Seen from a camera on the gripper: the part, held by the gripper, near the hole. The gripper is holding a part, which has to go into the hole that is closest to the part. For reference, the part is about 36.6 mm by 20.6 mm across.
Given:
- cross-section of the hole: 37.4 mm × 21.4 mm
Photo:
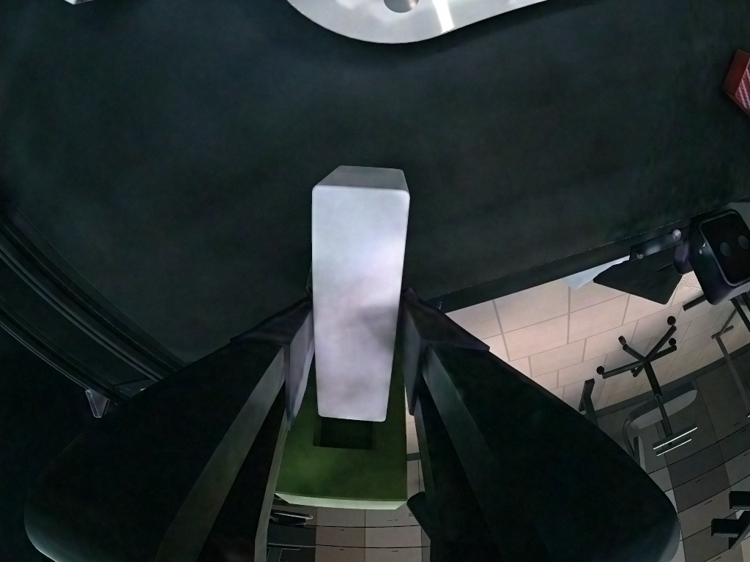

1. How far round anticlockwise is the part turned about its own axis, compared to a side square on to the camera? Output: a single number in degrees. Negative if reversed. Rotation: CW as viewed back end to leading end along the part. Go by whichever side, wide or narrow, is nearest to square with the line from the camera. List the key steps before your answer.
Across its leading end, its midline runs from [326, 378] to [386, 383]
Square to the camera, that would run from [326, 379] to [386, 381]
So it's rolled about 3° clockwise
Final answer: -3

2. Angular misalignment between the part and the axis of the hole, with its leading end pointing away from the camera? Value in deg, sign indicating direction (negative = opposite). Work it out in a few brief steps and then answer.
Leading end at [356, 380]
50 mm back along its center line: [362, 242]
If it were straight, that would be at [362, 282]
The difference has a component of 49.9 px further from the camera
At about 2.76 px/mm, that's 49.9 / 2.76 = 18.1 mm
Its back end leans asin(18.1 / 50) = 21° that way, so its leading end points nearer to the camera
Final answer: -21

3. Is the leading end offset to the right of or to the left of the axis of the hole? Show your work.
Leading end at [356, 380], hole at [347, 399]
Gap along the axis ≈ 8.4 mm
Pushed straight in, it lands at [355, 390]
Its miss has a component of 8.6 px to the right
Scale that way ≈ 2.76 px/mm
Offset = 8.6 / 2.76 = 3.1 mm
Final answer: Right

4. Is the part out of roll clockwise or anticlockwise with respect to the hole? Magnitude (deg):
Clockwise, 3°

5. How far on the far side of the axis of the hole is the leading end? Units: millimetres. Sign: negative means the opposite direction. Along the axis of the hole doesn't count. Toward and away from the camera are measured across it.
3.4

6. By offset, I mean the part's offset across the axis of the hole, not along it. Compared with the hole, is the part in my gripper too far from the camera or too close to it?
It's too far from the camera.

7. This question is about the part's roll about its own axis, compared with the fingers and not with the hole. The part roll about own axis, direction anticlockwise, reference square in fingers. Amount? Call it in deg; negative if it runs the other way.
-4

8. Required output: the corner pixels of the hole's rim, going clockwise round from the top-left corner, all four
[322, 353], [377, 356], [376, 449], [312, 446]

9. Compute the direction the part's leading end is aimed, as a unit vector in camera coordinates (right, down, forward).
[-0.06, 0.90, 0.43]
